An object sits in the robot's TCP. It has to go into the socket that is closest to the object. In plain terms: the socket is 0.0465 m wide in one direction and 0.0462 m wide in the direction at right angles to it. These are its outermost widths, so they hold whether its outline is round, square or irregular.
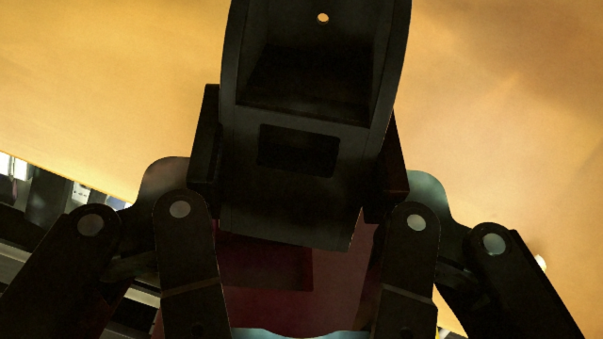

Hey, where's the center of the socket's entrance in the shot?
(260, 242)
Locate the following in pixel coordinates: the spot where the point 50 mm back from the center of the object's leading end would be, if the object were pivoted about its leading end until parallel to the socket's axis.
(311, 82)
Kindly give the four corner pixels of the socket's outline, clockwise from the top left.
(215, 201), (310, 209), (313, 292), (198, 284)
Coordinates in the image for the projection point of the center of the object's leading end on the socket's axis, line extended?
(266, 187)
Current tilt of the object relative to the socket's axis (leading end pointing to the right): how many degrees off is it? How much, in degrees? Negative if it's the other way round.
0
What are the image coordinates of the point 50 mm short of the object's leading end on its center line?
(310, 82)
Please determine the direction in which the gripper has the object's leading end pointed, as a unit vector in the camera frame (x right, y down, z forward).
[-0.13, 0.76, 0.64]
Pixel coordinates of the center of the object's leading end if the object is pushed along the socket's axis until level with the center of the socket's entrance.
(282, 253)
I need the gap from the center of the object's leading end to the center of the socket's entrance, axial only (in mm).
33.7 mm
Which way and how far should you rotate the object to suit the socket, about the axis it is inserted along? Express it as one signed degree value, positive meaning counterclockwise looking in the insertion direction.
+8°
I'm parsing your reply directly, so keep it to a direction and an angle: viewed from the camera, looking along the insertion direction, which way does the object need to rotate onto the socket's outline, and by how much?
counterclockwise 8°
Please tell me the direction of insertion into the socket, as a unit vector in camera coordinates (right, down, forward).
[-0.14, 0.76, 0.64]
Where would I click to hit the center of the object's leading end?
(291, 198)
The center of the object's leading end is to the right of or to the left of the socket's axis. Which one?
right
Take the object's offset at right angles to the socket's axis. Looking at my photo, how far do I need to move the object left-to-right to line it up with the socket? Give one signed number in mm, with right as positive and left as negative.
-10.3 mm
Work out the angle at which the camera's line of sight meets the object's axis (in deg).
46 degrees
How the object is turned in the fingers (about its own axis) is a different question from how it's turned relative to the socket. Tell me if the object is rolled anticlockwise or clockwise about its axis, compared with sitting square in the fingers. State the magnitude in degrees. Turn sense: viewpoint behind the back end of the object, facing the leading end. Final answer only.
clockwise, 9 degrees
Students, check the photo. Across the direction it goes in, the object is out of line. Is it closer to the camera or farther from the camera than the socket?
Closer
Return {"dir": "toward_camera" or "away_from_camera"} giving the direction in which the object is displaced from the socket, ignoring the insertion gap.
{"dir": "toward_camera"}
